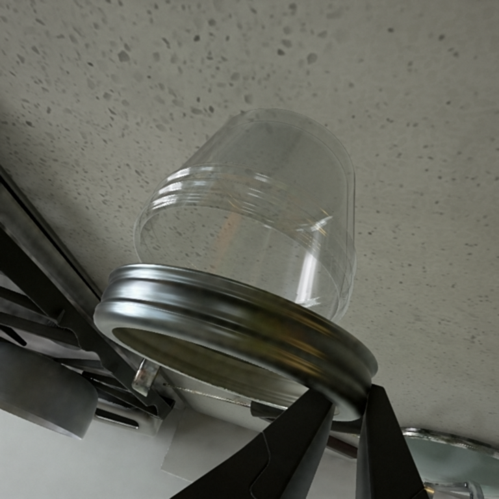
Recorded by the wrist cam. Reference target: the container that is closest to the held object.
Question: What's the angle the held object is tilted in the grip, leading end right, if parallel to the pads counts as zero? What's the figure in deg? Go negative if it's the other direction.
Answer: 0
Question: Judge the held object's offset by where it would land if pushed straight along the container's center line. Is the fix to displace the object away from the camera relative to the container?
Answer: Yes
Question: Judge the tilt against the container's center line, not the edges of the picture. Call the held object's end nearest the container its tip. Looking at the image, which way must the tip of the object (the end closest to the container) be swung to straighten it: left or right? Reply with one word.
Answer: right
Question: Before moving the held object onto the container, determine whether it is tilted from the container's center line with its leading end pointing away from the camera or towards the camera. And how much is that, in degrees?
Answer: 9° towards
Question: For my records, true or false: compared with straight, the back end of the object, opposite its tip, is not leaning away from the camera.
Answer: False
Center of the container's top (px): (233, 283)
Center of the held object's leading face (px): (238, 330)
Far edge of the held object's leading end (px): (225, 352)
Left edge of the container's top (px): (131, 241)
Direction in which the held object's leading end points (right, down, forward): [0.31, -0.84, 0.43]
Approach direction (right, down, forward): [0.32, -0.76, 0.56]
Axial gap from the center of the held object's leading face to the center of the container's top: 1.87 cm
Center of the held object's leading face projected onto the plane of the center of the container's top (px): (256, 284)
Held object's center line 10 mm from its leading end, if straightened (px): (227, 358)
